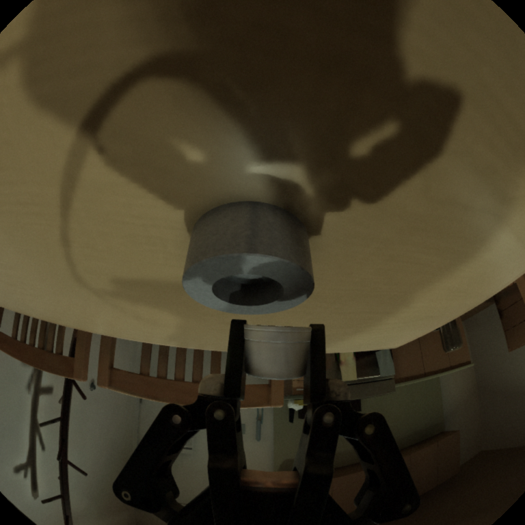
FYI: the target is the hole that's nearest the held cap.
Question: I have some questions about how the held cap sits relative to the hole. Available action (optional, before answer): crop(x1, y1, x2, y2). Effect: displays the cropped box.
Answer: crop(130, 200, 380, 450)
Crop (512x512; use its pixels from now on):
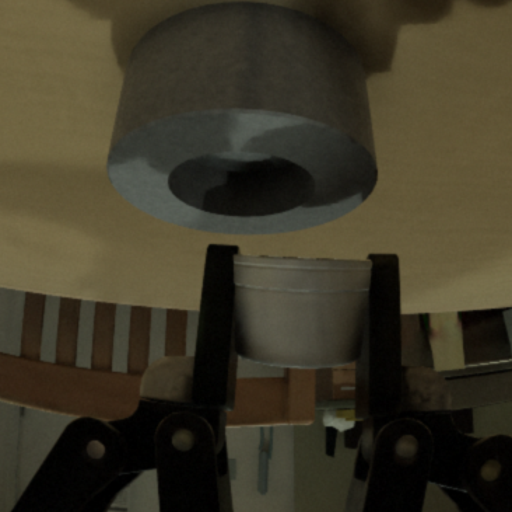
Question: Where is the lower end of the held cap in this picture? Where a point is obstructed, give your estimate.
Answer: (302, 257)
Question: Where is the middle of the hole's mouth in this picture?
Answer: (241, 188)
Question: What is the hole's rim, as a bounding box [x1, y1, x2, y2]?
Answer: [168, 151, 315, 216]
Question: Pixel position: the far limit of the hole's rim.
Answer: (245, 216)
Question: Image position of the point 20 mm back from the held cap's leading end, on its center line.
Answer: (298, 341)
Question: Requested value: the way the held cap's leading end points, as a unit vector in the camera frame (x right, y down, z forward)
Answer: [0.05, -0.97, 0.25]
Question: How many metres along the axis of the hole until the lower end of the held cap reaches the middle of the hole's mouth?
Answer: 0.0169 m
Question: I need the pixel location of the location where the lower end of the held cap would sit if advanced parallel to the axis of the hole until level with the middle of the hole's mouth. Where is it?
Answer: (300, 192)
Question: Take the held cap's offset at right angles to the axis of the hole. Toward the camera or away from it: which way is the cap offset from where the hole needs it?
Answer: Away
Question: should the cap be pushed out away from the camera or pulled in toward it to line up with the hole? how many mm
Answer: pulled in toward the camera, 2.3 mm
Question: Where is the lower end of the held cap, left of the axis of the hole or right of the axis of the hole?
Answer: right
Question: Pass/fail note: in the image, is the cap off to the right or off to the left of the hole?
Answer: Off to the right
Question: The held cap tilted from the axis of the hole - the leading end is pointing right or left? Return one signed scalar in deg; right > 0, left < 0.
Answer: 3
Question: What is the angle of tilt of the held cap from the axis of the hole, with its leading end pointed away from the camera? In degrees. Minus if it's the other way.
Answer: -18
